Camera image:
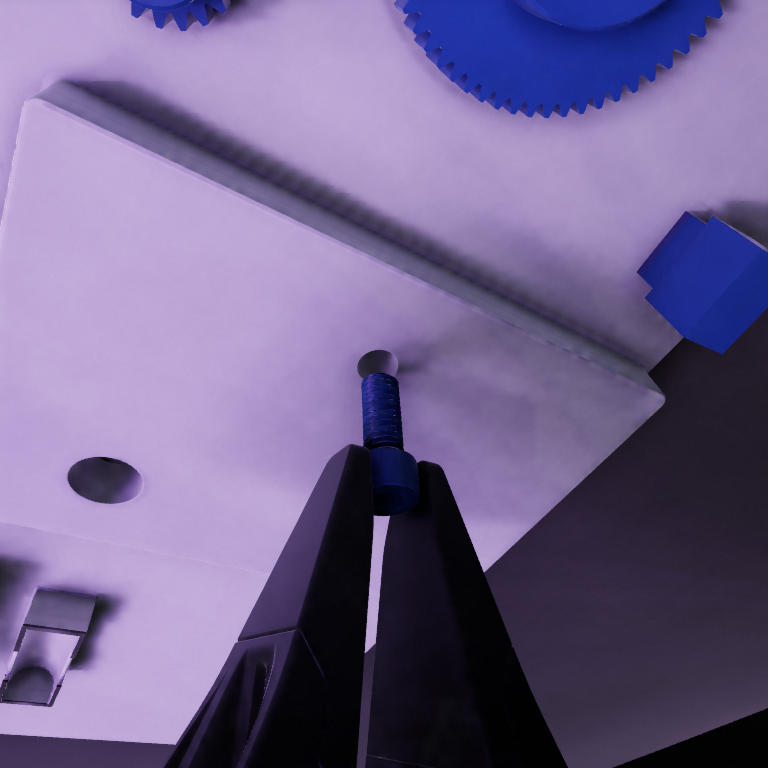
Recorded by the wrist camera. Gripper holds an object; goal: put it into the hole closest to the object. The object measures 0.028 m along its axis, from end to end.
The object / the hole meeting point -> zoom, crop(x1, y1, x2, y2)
crop(290, 330, 510, 550)
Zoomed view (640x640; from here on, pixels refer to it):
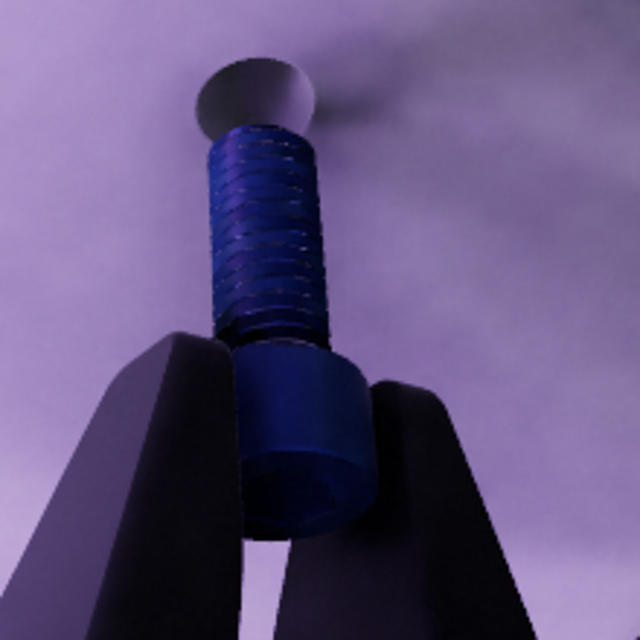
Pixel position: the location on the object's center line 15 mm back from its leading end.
(272, 323)
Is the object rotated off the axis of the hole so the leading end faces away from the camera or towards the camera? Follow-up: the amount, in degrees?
11° towards
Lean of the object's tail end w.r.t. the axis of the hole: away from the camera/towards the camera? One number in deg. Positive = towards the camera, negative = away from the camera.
-11
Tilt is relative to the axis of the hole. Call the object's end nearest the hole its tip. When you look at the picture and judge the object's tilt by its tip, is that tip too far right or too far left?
The tip is too far right.
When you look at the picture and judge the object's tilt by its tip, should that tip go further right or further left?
The tip should go further left.
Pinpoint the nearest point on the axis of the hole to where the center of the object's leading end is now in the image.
(264, 149)
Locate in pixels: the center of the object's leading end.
(261, 155)
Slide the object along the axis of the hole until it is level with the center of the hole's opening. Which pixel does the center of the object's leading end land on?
(252, 112)
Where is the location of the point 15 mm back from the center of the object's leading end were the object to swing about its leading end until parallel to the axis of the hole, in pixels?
(288, 292)
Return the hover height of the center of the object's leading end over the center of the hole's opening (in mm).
5
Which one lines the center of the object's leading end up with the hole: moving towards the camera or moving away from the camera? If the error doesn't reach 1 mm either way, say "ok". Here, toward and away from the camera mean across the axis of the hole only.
ok
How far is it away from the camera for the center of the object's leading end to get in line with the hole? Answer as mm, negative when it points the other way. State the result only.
0
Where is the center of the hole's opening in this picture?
(255, 107)
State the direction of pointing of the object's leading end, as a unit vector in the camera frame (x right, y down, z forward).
[-0.06, -0.77, 0.63]
